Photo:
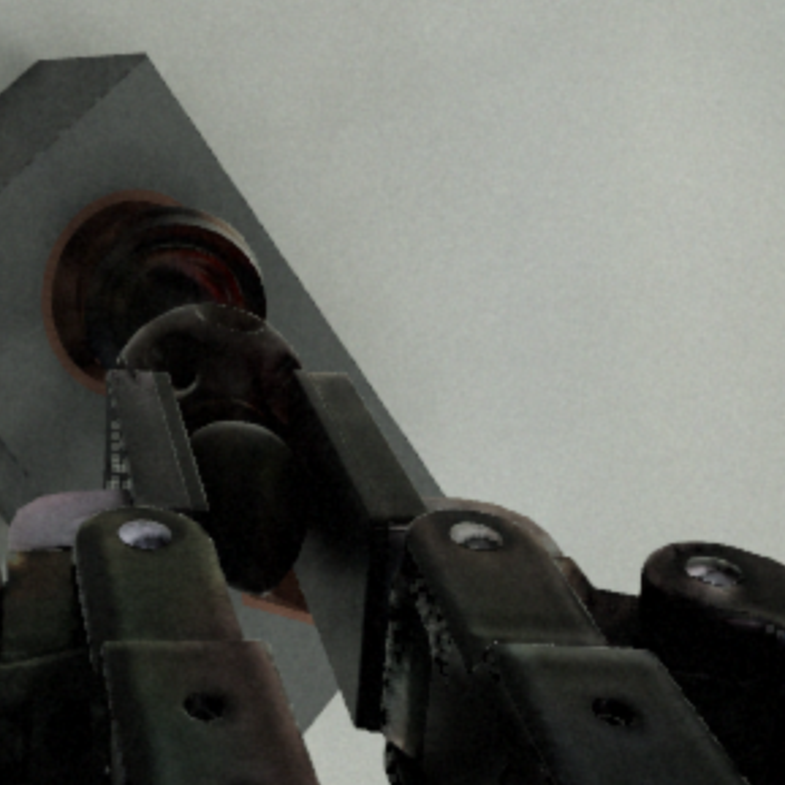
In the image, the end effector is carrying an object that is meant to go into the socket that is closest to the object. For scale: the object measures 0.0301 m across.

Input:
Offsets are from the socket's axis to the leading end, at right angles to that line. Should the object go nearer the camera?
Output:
Yes
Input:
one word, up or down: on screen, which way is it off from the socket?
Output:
up
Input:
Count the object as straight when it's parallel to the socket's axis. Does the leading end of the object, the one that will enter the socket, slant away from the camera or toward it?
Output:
away
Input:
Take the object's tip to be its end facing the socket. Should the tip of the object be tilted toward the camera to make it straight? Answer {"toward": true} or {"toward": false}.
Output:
{"toward": true}
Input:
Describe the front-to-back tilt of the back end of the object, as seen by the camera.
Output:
Leaning toward the camera
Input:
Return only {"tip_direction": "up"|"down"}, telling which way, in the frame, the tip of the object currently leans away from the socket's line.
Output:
{"tip_direction": "up"}
